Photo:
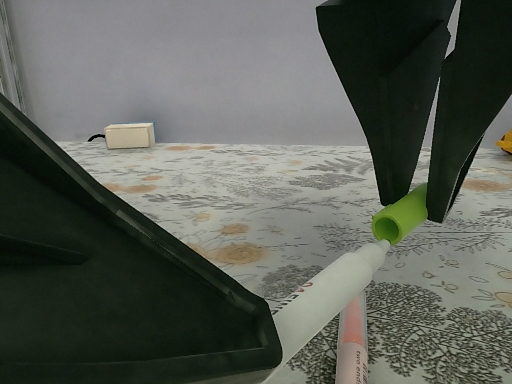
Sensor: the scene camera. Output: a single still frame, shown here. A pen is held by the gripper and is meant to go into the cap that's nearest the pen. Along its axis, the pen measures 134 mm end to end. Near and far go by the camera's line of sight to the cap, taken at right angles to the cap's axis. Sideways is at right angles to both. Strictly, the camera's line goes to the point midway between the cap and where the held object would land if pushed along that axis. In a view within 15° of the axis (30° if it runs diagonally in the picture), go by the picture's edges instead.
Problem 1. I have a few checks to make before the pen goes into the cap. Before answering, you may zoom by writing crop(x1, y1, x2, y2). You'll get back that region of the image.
crop(330, 180, 440, 290)
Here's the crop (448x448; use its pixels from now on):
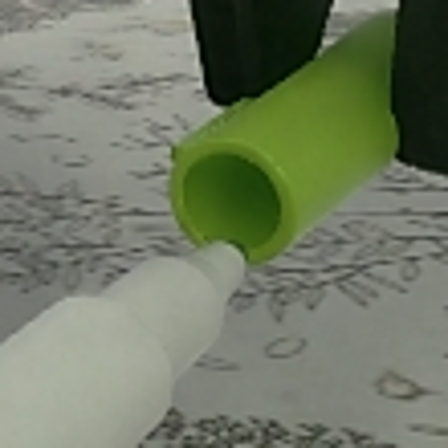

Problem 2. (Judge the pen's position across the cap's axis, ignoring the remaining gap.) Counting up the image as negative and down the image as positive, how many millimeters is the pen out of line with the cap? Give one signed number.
+3.3 mm

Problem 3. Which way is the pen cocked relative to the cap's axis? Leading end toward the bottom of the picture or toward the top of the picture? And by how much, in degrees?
0°

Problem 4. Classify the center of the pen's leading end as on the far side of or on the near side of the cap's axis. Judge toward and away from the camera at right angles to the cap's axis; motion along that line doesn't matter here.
Near side

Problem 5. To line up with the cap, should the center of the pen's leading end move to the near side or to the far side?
Far side

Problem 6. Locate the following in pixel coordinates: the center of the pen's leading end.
(242, 246)

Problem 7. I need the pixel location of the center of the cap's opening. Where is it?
(230, 202)

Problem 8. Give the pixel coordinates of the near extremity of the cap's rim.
(266, 173)

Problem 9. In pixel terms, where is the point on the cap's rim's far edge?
(196, 230)

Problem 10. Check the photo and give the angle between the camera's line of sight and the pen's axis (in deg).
31°

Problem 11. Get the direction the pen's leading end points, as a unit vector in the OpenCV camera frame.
[0.65, -0.25, 0.72]

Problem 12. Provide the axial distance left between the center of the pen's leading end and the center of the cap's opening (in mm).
4.7 mm

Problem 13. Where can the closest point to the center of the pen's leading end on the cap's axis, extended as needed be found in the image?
(205, 221)

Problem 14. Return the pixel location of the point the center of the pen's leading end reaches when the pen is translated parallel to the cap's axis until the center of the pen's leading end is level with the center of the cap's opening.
(266, 227)

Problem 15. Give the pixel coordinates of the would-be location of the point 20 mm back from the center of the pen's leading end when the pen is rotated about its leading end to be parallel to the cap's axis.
(124, 343)
